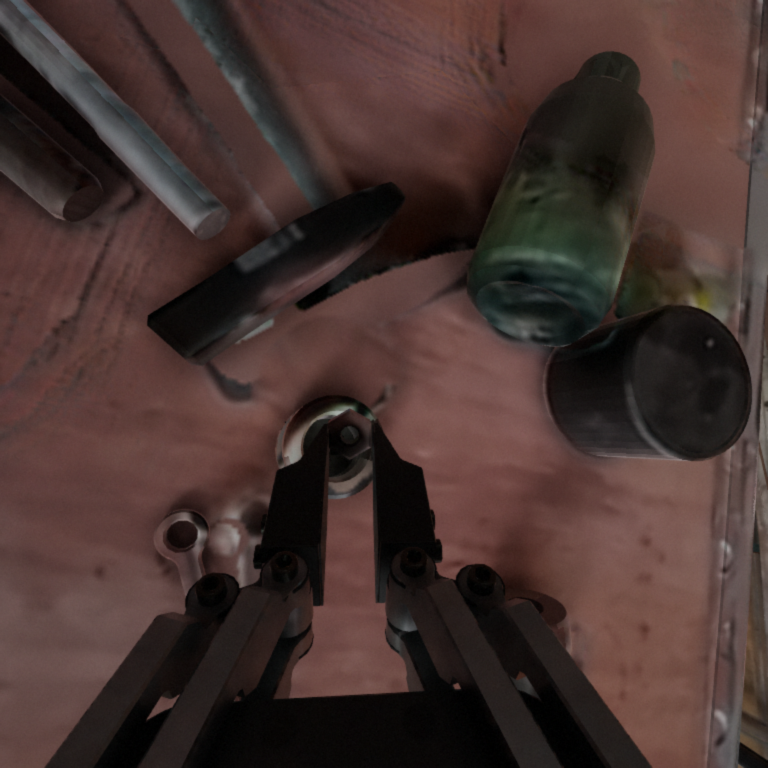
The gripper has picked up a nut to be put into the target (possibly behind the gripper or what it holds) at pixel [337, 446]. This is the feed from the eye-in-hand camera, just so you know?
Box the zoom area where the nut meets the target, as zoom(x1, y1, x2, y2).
zoom(260, 360, 440, 540)
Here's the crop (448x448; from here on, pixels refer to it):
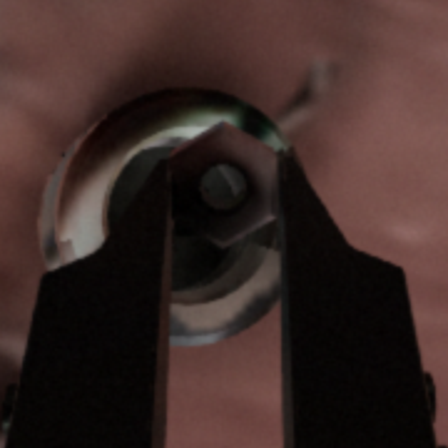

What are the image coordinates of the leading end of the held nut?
(223, 177)

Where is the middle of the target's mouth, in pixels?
(191, 214)

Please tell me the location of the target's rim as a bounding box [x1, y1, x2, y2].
[104, 128, 275, 302]

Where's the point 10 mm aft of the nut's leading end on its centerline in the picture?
(223, 188)

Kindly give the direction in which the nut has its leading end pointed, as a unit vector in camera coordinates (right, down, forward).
[-0.07, -0.03, 1.00]

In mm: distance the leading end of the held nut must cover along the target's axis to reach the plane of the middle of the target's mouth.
Can't tell exactly when looking along the axis: probably 5 to 23 mm. A side view would help.

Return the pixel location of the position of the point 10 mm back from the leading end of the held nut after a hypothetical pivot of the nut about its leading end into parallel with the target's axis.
(239, 175)

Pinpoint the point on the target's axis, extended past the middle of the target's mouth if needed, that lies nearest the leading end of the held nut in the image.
(206, 216)

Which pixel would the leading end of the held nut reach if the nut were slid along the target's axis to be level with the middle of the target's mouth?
(207, 178)

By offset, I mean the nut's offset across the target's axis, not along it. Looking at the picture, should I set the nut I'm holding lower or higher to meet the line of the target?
lower

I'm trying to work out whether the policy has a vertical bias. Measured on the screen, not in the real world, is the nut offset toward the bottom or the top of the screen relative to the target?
Top

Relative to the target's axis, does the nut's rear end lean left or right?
left

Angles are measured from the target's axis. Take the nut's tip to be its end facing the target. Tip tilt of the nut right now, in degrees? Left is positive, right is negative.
-12°

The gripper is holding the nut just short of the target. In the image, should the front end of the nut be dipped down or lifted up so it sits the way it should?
down
